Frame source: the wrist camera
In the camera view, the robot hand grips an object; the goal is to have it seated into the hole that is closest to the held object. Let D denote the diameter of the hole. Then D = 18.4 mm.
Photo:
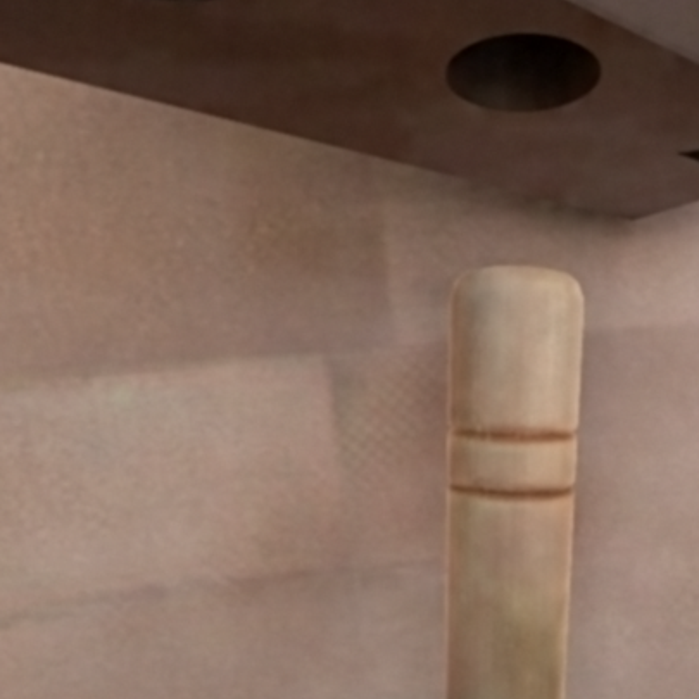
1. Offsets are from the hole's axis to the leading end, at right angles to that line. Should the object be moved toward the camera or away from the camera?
toward the camera
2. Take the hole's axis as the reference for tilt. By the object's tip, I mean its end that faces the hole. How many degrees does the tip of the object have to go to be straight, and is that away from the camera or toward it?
5°, away from the camera
